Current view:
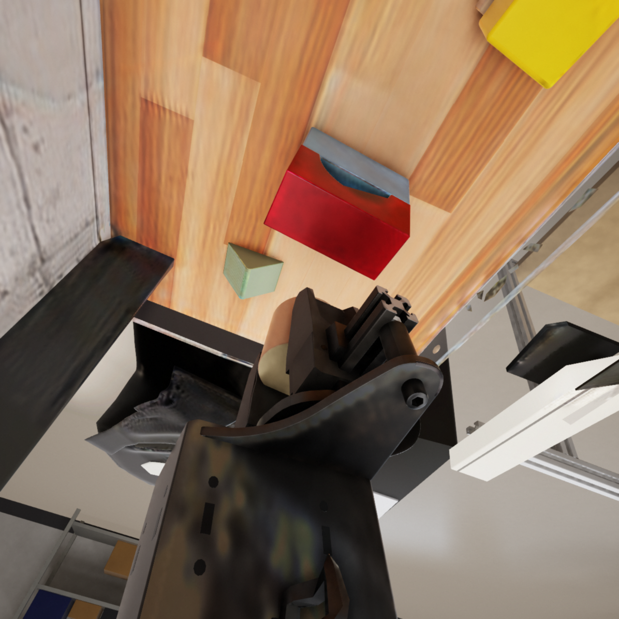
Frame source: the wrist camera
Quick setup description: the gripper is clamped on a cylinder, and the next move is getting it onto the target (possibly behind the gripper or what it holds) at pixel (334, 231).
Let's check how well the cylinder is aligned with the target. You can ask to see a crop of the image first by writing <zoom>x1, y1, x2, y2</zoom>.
<zoom>170, 100, 500, 430</zoom>
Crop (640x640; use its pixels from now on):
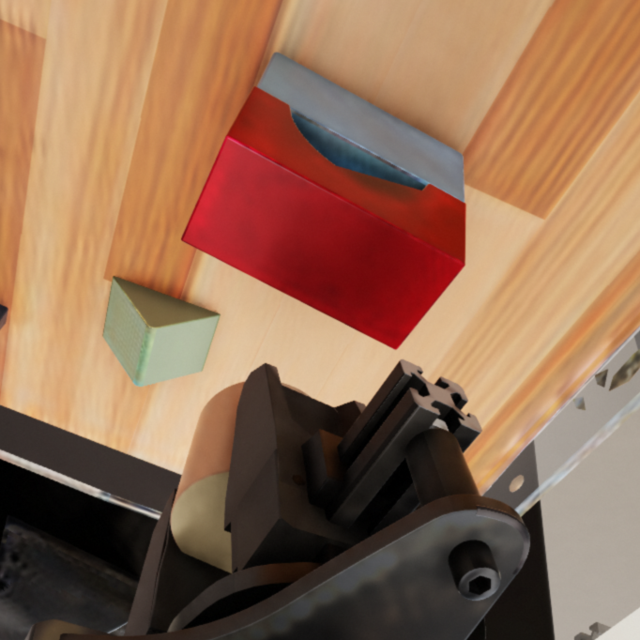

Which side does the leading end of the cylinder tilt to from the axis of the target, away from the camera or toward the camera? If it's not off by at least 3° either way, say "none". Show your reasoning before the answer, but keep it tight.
Leading end at [264, 435]
10 mm back along its center line: [259, 465]
If it were straight, that would be at [255, 470]
The difference has a component of 4.9 px toward the camera
At about 3.18 px/mm, that's 4.9 / 3.18 = 1.5 mm
Its back end leans asin(1.5 / 10) = 9° that way, so its leading end points away from the camera
Final answer: away

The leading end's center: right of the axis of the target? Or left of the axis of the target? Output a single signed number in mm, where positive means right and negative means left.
-1.5

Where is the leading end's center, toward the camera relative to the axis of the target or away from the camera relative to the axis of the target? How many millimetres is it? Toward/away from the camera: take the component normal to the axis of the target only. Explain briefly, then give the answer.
Leading end at [264, 435], target at [318, 254]
Gap along the axis ≈ 38.4 mm
Pushed straight on, it lands at [293, 327]
Its miss has a component of 77.5 px away from the camera
Scale that way ≈ 3.42 px/mm
Offset = 77.5 / 3.42 = 22.7 mm
Final answer: away, 22.7 mm

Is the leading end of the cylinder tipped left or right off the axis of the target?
left

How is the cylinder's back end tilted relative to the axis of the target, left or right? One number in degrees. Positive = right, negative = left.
+3
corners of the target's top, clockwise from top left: [225, 136], [467, 264], [396, 351], [179, 244]
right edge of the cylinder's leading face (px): [331, 450]
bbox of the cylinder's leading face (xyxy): [197, 378, 333, 486]
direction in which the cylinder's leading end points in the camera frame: [0.10, -0.58, 0.81]
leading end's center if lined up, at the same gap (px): [292, 359]
